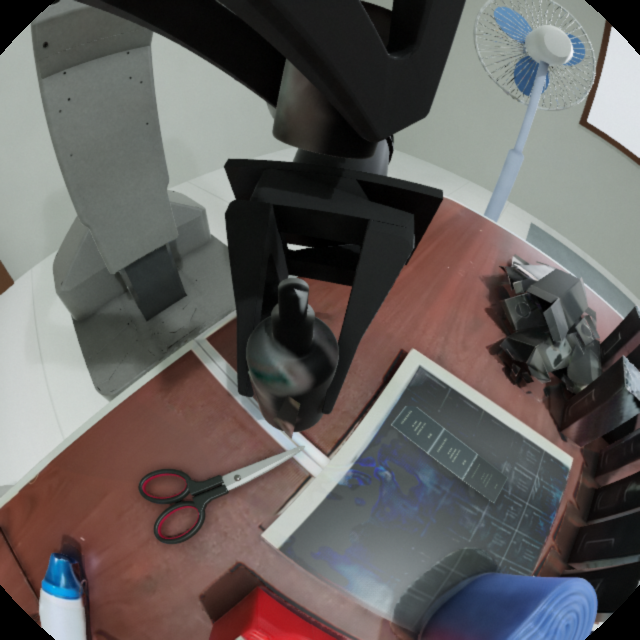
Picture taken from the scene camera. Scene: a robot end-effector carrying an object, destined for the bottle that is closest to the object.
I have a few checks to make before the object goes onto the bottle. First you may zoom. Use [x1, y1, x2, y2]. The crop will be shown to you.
[130, 20, 440, 330]
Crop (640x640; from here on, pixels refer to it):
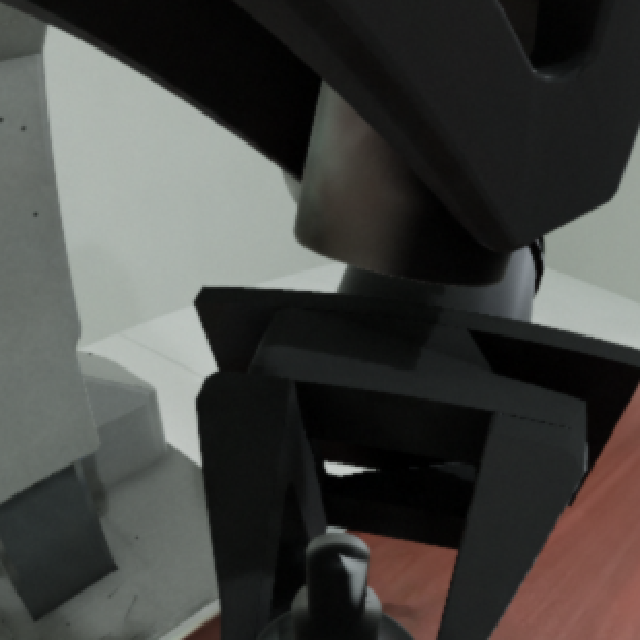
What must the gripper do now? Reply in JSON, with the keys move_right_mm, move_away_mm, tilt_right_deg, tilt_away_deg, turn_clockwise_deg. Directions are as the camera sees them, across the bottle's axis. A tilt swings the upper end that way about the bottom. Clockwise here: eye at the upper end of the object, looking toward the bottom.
{"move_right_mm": -5.5, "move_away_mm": 0.5, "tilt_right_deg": -8, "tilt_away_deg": -2, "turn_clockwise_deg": 0}
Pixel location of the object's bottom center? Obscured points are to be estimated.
(399,253)
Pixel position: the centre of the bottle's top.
(337,553)
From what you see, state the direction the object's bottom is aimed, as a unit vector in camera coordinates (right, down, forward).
[-0.21, 0.65, 0.73]
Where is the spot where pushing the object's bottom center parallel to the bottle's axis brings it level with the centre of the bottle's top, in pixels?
(376,557)
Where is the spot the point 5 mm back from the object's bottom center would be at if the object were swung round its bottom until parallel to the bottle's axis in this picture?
(403,205)
